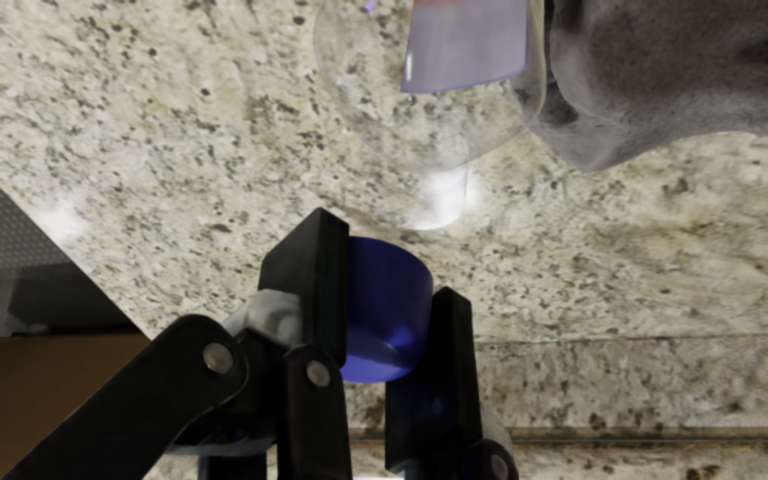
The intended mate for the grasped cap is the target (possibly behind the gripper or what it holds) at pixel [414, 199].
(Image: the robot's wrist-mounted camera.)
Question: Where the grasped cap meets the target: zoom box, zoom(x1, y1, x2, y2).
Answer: zoom(160, 60, 540, 440)
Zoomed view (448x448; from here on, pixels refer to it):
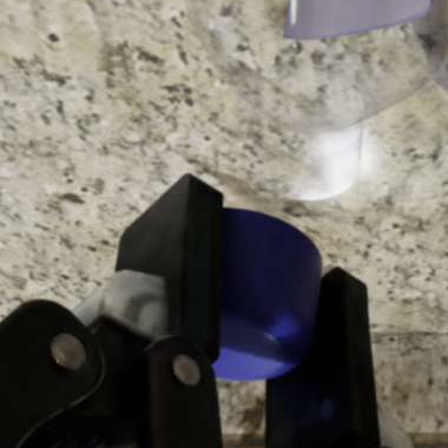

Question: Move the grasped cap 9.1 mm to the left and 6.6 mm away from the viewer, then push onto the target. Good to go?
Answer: Not yet. That move goes the wrong way. Shift the grasped cap 9.1 mm to the right and 6.6 mm away from the viewer. Then push it straight on.

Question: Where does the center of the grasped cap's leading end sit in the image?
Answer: (240, 255)

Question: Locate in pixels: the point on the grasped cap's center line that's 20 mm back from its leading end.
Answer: (223, 349)

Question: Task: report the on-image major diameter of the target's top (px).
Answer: 119 px

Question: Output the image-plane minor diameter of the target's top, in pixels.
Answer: 76 px

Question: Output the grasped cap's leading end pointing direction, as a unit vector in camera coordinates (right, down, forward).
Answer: [0.14, -0.80, 0.59]

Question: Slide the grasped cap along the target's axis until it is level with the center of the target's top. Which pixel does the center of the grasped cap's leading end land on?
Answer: (260, 137)
